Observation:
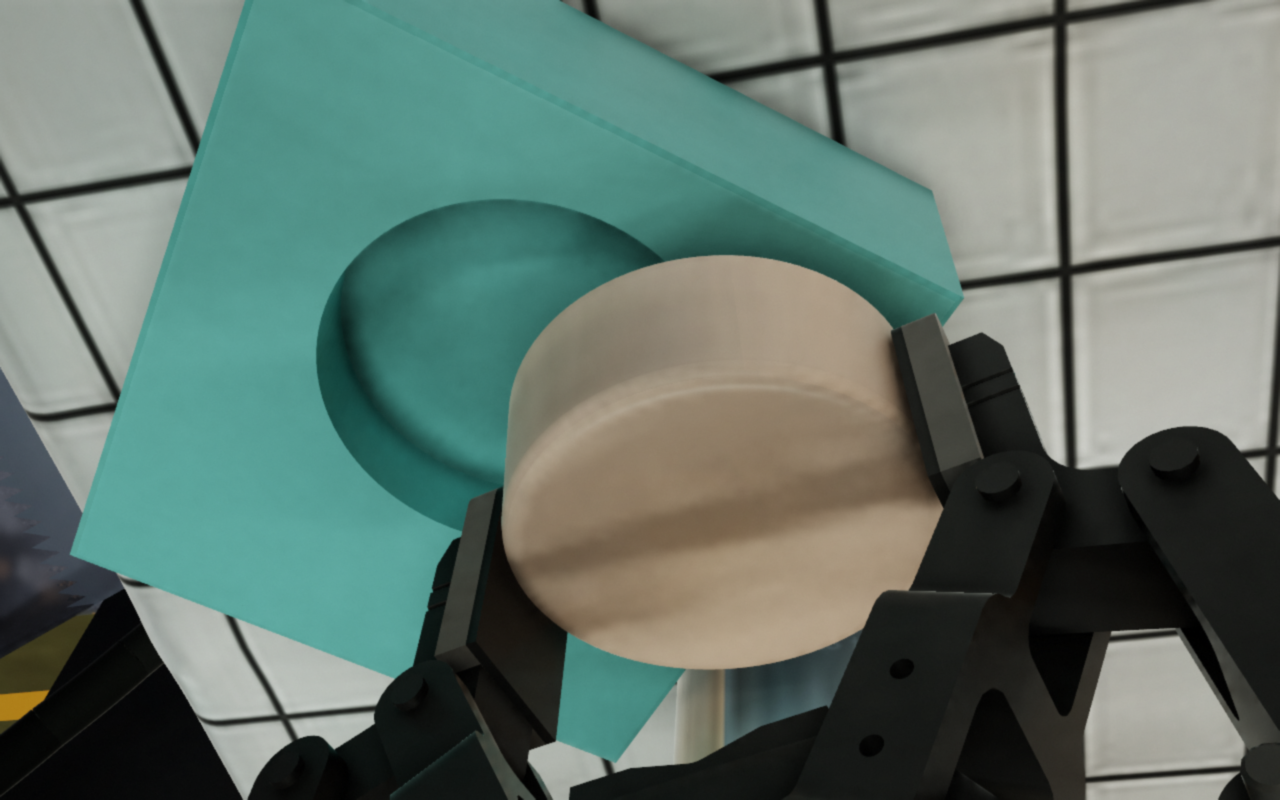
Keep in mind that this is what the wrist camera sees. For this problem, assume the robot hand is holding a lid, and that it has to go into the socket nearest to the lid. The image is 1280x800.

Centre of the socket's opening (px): [519, 387]
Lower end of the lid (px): [711, 418]
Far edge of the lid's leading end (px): [680, 551]
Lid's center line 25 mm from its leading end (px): [724, 537]
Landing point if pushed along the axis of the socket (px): [712, 391]
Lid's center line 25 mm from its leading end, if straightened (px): [708, 518]
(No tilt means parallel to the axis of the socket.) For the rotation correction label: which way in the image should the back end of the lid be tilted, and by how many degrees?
Left, 6°
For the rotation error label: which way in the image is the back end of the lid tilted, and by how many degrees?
Right, 6°
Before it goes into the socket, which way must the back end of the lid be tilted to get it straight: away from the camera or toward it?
The back end must be tilted 8° toward the camera.
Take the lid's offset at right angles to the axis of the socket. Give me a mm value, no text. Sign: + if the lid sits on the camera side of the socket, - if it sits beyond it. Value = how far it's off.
4.4
